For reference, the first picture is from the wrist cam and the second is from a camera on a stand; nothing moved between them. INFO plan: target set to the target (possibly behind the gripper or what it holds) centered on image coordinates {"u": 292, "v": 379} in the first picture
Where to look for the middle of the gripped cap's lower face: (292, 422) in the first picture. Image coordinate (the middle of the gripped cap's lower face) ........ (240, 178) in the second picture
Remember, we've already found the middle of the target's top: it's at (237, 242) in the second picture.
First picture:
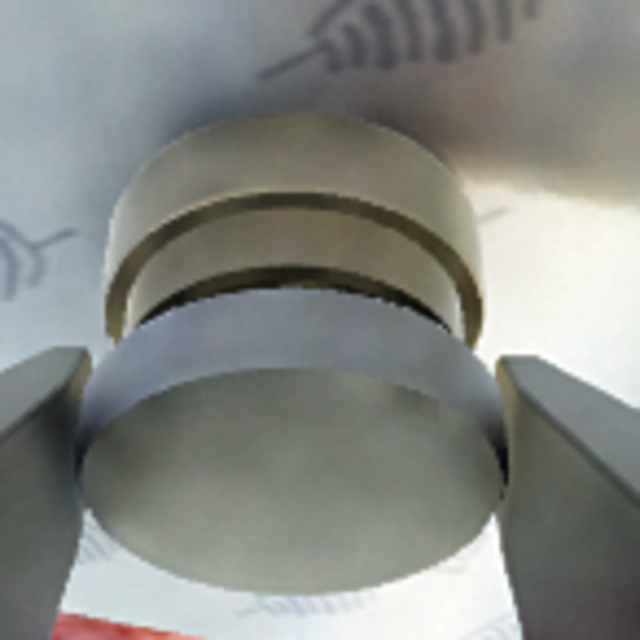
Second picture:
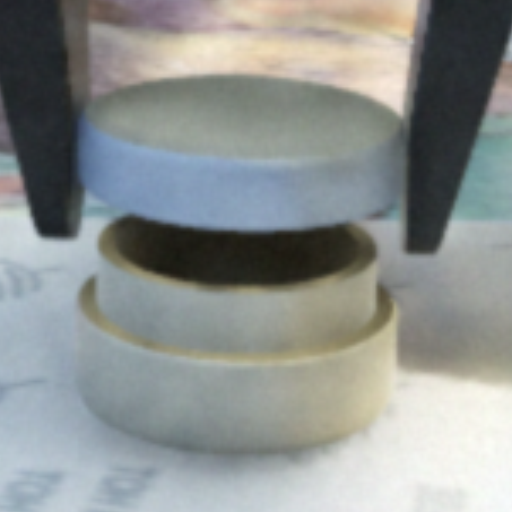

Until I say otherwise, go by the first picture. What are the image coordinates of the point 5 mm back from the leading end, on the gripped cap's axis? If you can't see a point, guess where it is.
(291, 466)
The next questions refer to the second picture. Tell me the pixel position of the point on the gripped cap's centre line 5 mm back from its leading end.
(241, 138)
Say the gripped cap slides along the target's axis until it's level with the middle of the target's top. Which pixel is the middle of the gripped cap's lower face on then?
(239, 234)
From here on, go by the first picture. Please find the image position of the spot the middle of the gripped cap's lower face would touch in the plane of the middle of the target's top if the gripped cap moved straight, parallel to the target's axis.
(293, 361)
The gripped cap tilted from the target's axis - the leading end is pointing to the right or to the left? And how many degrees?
0°
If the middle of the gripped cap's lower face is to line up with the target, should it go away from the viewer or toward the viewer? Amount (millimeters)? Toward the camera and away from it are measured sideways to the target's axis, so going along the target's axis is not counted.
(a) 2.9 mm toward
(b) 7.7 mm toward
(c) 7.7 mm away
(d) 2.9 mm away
d
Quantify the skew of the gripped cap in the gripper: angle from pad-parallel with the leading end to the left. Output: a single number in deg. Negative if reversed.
0
